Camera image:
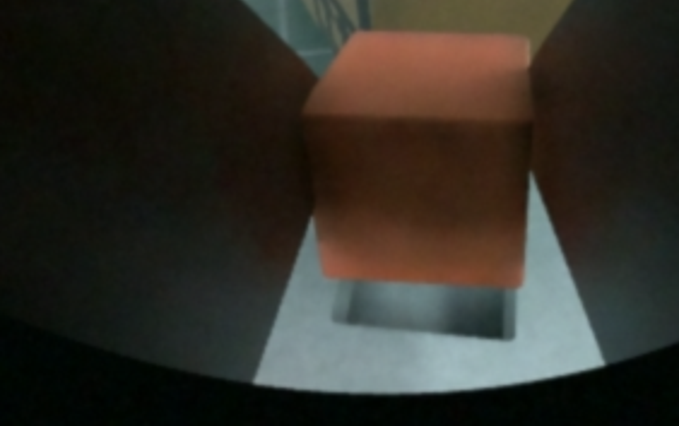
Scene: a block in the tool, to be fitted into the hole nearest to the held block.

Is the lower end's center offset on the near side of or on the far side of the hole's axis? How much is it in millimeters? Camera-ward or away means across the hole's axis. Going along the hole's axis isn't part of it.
0.2 mm to the near side
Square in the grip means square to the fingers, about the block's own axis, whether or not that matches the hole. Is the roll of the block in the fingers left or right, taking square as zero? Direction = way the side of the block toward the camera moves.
Left
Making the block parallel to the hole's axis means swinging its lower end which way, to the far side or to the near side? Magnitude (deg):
20.9° to the far side
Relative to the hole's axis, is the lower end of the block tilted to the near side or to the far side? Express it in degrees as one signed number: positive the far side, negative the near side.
-20.9
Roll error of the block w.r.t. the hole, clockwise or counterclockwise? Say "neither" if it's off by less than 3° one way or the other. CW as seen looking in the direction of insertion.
neither
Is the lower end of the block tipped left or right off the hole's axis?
Right
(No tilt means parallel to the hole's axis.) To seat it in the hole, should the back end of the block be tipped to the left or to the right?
right
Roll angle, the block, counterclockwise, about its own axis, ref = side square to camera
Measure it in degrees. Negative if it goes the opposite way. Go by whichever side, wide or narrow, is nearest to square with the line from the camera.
-9.1
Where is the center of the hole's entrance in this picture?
(433, 246)
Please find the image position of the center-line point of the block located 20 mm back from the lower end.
(430, 135)
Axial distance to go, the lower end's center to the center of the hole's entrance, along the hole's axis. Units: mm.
12.6 mm
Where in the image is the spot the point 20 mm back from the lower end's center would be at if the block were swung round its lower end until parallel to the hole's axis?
(438, 164)
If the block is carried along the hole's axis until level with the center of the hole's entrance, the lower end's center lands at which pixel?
(431, 246)
